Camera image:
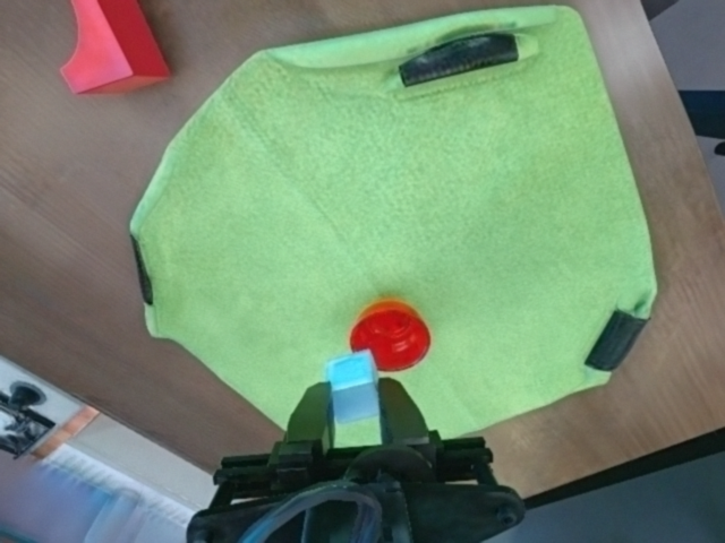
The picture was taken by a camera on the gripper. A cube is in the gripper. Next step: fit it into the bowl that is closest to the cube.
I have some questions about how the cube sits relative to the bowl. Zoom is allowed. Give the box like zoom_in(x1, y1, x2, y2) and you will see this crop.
zoom_in(220, 240, 450, 470)
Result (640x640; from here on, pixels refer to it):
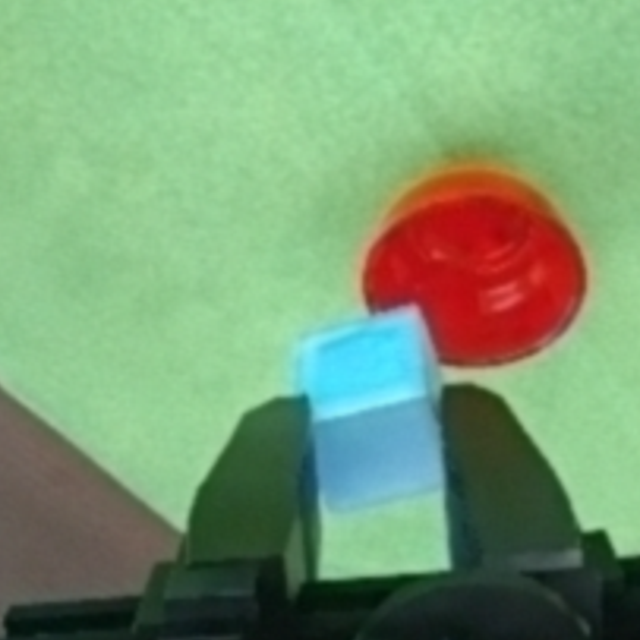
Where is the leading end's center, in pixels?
(374, 362)
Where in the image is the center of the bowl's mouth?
(474, 287)
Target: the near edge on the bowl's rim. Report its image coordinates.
(476, 205)
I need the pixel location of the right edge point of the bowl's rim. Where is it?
(575, 288)
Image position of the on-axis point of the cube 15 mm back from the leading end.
(376, 420)
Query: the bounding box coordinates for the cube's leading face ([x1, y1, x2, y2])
[295, 301, 449, 419]
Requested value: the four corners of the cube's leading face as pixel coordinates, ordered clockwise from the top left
(295, 333), (418, 301), (449, 389), (332, 419)
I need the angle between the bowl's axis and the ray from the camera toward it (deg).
41°
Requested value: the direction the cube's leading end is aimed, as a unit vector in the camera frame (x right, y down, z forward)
[-0.05, -0.44, 0.90]
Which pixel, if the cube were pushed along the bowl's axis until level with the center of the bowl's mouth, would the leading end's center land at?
(378, 294)
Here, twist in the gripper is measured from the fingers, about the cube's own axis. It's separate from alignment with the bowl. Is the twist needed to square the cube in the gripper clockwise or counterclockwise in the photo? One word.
clockwise
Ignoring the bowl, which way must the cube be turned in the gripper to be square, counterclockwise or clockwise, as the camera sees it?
It must be turned clockwise in the gripper.
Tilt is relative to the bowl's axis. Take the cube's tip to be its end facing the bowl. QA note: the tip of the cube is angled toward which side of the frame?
Left
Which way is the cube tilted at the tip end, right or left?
Left
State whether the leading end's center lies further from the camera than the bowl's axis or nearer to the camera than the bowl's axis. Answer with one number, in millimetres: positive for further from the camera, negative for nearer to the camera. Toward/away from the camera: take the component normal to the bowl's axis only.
2.1
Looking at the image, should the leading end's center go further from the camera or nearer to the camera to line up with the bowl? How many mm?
nearer, 2.1 mm
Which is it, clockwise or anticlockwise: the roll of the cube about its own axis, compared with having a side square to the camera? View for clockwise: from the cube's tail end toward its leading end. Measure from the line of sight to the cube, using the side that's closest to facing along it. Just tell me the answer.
anticlockwise
